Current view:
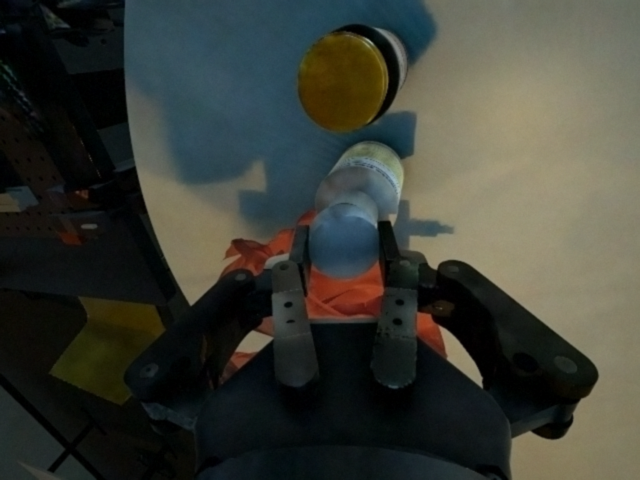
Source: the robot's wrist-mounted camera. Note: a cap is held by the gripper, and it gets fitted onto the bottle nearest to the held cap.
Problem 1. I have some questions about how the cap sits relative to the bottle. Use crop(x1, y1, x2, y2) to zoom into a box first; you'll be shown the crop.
crop(270, 160, 380, 270)
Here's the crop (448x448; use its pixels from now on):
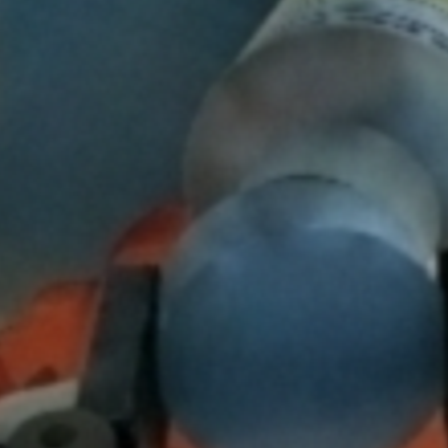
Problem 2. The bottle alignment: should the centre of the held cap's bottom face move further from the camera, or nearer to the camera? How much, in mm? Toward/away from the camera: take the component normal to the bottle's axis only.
nearer, 0.1 mm
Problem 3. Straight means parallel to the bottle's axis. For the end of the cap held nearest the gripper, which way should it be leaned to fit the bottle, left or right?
left
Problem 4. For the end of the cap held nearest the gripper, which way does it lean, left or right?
right
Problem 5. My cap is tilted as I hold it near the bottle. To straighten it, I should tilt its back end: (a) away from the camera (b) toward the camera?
a
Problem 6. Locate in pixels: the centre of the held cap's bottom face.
(294, 309)
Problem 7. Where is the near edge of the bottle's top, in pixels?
(350, 184)
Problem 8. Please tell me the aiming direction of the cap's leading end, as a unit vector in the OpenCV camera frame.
[-0.04, -0.47, 0.88]
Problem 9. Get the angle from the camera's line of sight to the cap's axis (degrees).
28°
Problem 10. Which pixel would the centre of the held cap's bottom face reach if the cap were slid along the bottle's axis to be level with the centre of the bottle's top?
(311, 271)
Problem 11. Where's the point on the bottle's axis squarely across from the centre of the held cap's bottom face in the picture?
(295, 309)
